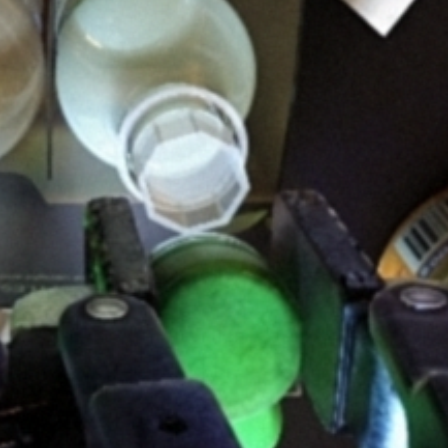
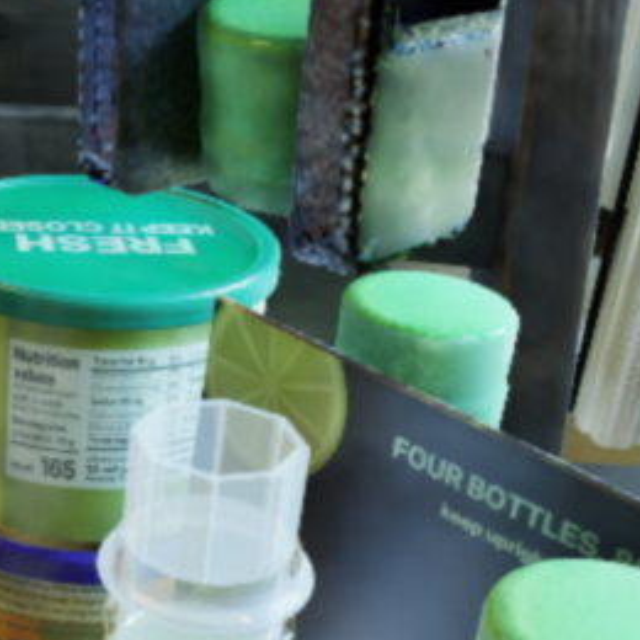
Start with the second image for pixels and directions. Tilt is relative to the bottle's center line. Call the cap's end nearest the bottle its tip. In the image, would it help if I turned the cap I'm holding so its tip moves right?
No
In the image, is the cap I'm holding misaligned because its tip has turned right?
Yes
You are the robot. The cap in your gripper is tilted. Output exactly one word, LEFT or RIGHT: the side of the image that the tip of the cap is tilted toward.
RIGHT
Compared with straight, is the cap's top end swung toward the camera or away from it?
The top end is swung toward the camera.
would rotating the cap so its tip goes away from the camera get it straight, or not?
no
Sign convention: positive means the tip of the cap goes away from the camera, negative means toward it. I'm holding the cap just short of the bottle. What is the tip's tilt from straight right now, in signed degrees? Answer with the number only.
9
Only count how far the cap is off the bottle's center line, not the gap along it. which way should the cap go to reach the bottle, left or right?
left
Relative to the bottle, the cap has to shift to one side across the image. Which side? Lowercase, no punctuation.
left
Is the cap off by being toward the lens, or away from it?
Away from the lens, 5.3 mm.
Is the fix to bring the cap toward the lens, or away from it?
Toward the lens, 5.3 mm.
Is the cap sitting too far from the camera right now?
Yes
